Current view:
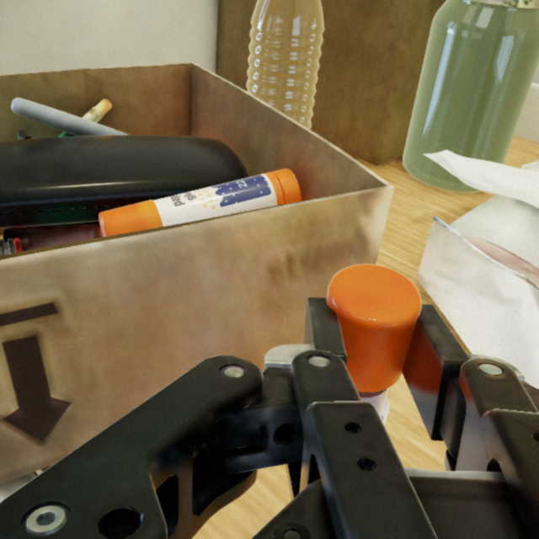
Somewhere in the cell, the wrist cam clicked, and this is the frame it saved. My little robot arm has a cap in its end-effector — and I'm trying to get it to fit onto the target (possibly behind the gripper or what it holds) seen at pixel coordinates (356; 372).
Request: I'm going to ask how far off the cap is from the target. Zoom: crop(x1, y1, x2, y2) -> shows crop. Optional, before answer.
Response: crop(240, 260, 440, 460)
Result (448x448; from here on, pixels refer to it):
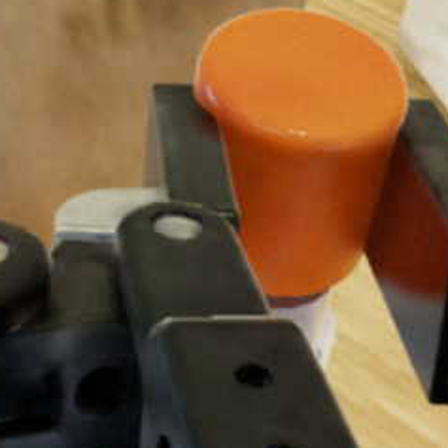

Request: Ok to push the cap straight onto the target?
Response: Not yet. Tilt the cap's top 6 deg further from the camera, pivoting on its lower end. Then push it straight on.
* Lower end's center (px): [269, 220]
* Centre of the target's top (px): [262, 251]
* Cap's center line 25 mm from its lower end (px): [301, 86]
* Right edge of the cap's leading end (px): [365, 245]
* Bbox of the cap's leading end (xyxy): [172, 151, 365, 297]
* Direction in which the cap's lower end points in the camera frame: [-0.06, 0.77, 0.64]
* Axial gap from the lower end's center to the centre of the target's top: 5.9 mm
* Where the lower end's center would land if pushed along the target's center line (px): [261, 251]
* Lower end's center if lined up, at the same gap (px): [269, 220]
